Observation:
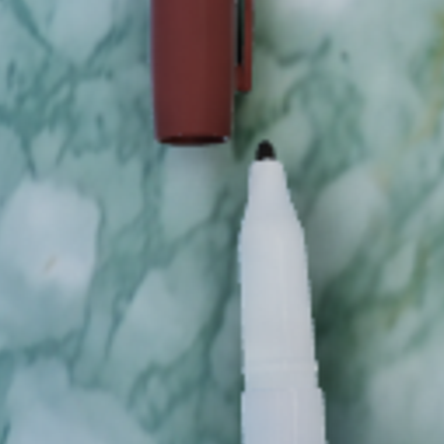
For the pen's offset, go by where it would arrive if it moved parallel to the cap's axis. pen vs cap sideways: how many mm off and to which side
9.4 mm, right
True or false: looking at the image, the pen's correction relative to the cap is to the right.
False
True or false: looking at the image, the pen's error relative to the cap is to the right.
True
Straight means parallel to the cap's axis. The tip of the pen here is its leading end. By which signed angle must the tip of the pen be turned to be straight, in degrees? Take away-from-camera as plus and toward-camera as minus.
-14°
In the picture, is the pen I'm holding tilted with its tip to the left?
Yes
